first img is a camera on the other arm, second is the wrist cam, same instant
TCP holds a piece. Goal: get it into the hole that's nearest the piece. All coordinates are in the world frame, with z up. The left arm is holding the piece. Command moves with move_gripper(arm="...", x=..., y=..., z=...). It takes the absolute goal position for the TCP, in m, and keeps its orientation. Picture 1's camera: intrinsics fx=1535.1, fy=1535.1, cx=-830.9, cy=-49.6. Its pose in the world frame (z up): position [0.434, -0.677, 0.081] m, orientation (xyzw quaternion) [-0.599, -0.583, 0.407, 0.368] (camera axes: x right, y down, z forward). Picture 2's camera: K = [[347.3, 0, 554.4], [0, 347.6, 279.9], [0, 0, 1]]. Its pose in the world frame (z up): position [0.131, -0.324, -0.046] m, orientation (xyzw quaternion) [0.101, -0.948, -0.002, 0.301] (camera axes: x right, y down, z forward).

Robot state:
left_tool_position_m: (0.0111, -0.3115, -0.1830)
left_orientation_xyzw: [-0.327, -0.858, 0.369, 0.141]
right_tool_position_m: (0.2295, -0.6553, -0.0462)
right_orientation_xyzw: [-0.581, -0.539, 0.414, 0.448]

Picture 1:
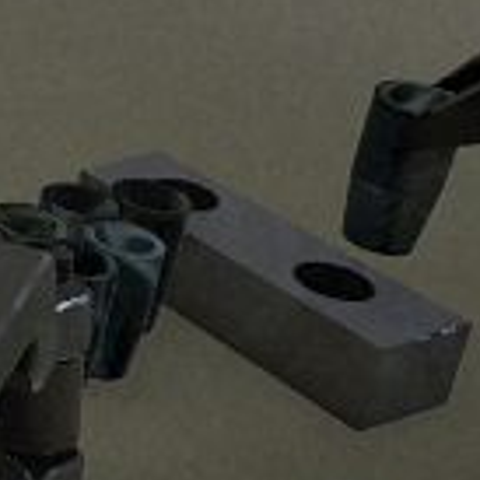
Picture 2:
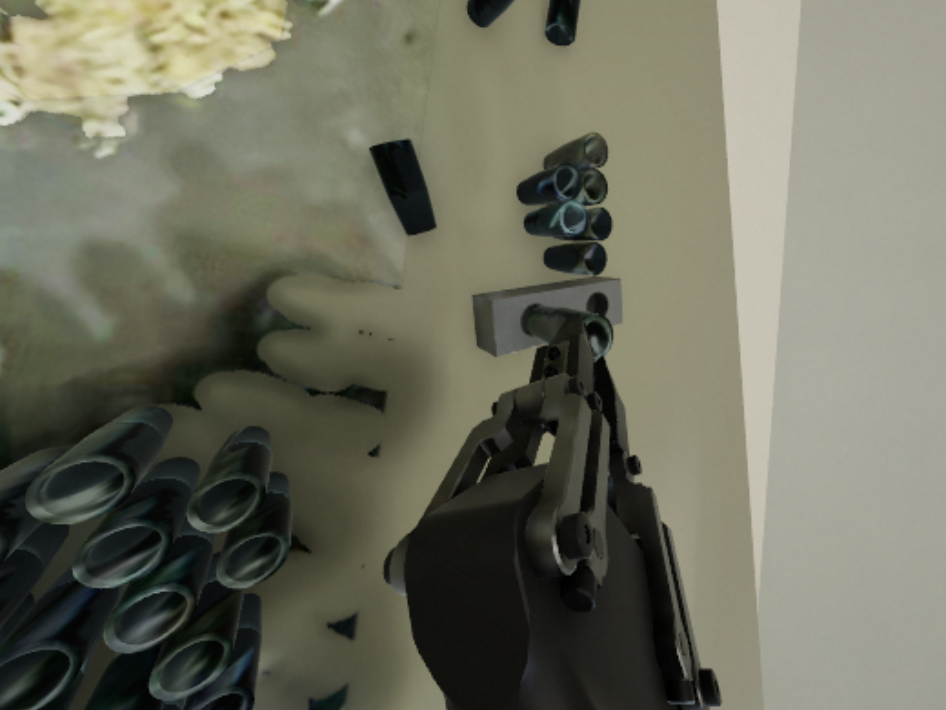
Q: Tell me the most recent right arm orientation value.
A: [-0.581, -0.539, 0.414, 0.448]
